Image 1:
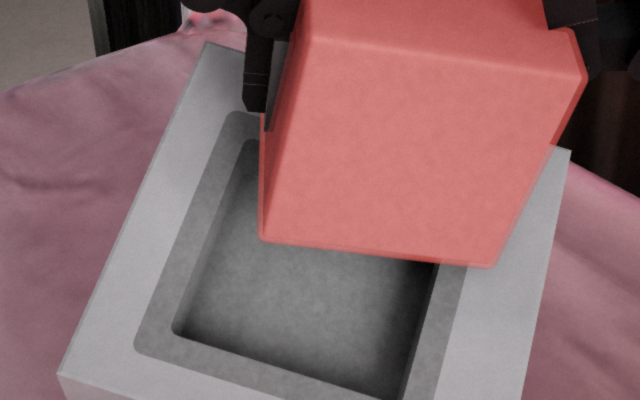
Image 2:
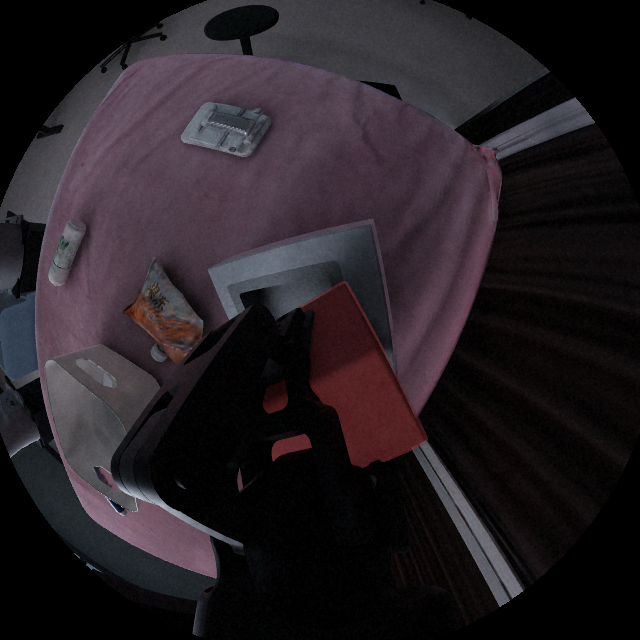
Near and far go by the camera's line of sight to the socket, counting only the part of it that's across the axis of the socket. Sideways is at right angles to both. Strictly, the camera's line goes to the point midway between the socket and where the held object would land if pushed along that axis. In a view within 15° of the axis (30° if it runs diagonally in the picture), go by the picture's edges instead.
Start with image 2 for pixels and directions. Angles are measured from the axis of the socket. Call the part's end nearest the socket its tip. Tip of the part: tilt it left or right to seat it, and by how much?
Right by 15°

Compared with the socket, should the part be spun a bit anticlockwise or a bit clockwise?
clockwise

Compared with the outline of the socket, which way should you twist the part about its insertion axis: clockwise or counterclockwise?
Twist it clockwise.

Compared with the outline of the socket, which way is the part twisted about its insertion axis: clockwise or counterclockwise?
It's twisted counterclockwise.

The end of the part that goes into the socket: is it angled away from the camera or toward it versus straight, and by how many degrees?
Away from the camera, 11°

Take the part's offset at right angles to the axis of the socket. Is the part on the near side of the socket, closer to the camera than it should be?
Yes

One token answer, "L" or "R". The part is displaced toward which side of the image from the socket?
R

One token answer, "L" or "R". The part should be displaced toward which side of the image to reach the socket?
L

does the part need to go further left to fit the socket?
yes
